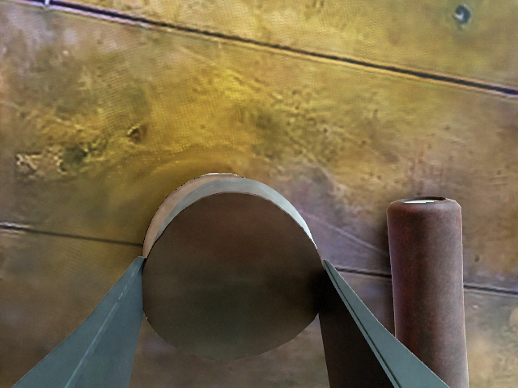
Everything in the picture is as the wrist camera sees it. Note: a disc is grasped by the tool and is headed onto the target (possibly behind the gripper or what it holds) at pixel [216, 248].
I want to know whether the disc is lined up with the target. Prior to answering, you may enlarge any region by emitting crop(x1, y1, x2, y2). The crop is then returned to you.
crop(70, 88, 370, 388)
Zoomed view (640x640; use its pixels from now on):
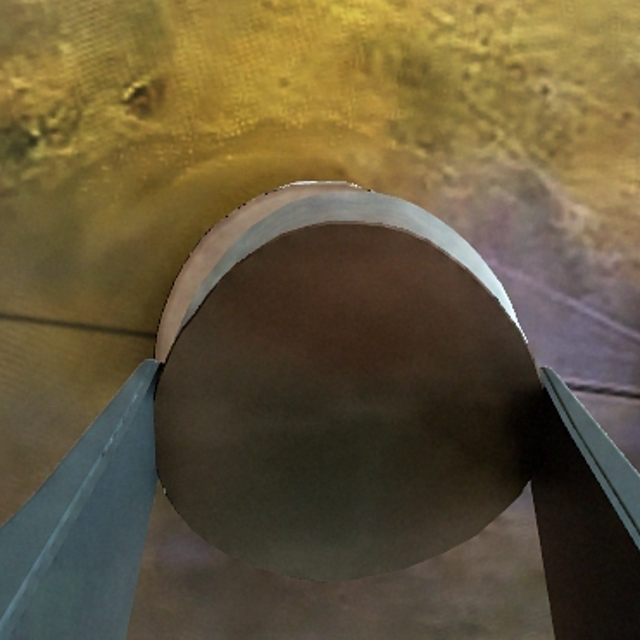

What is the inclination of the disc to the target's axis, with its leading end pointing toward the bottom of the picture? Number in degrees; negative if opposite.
-14

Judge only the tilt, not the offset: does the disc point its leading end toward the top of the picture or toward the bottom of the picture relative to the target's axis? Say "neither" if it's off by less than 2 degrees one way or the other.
up
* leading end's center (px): x=347, y=363
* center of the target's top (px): x=312, y=341
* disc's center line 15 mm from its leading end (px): x=347, y=408
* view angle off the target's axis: 14 degrees
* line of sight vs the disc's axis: 30 degrees
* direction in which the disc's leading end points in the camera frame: [-0.07, -0.33, 0.94]

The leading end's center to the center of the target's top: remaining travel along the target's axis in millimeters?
Can't tell exactly from nearly end-on: roughly 12 to 29 mm. A look from the side would help.
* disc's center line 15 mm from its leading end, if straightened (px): x=348, y=387
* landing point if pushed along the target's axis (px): x=345, y=336
